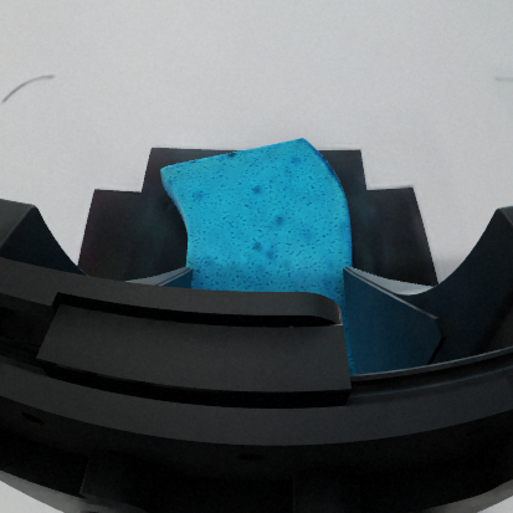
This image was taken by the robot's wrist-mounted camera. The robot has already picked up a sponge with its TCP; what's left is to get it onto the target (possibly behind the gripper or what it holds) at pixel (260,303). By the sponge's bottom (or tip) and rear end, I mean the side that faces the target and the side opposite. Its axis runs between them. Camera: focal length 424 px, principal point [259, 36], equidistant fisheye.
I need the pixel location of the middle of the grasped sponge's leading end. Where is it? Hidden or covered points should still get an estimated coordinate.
[265, 282]
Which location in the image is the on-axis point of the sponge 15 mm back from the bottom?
[268, 270]
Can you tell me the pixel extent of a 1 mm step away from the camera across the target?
2.3
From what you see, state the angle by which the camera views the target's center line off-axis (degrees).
16°
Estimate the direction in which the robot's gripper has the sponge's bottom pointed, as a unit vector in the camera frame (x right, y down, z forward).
[-0.07, 0.79, 0.61]
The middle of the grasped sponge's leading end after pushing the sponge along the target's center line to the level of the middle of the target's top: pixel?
[264, 284]
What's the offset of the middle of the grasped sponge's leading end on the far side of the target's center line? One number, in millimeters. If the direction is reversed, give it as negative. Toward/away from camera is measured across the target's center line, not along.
9
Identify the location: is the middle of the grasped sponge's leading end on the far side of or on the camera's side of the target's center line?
Far side
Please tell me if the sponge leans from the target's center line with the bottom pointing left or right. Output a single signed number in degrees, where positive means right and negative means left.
0
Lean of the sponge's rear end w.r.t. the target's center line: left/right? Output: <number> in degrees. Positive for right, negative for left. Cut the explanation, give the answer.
0
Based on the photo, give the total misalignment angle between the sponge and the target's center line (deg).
0°
